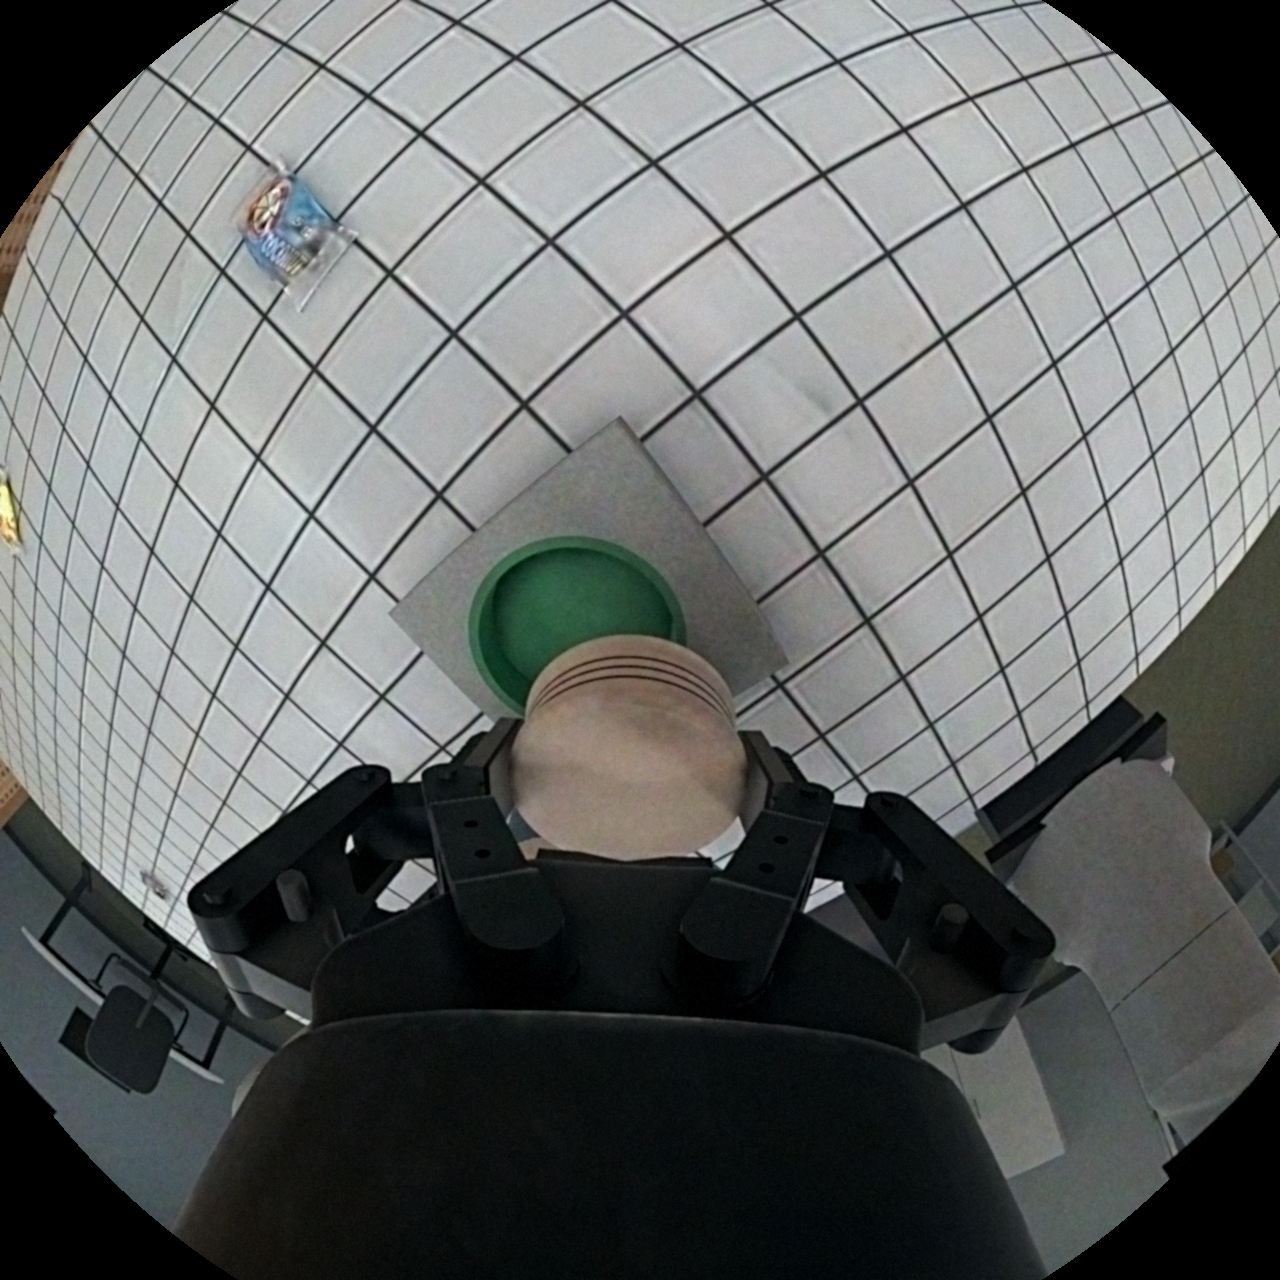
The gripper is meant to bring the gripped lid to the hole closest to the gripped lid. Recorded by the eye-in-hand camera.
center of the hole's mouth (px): (575, 643)
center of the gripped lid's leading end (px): (630, 726)
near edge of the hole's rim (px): (584, 547)
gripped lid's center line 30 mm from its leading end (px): (627, 796)
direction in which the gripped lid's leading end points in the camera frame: [0.01, -0.49, 0.87]
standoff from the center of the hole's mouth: 23.0 mm
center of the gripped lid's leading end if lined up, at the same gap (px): (566, 680)
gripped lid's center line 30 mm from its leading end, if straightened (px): (628, 794)
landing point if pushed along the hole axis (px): (631, 686)

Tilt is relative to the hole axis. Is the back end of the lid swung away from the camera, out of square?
Yes

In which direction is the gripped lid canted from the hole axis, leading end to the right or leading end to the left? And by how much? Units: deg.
right, 0.5°

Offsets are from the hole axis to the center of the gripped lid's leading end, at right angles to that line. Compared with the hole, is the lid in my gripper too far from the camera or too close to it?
It's too far from the camera.

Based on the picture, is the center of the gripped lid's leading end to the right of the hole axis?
yes

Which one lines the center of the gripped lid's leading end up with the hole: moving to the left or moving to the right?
left
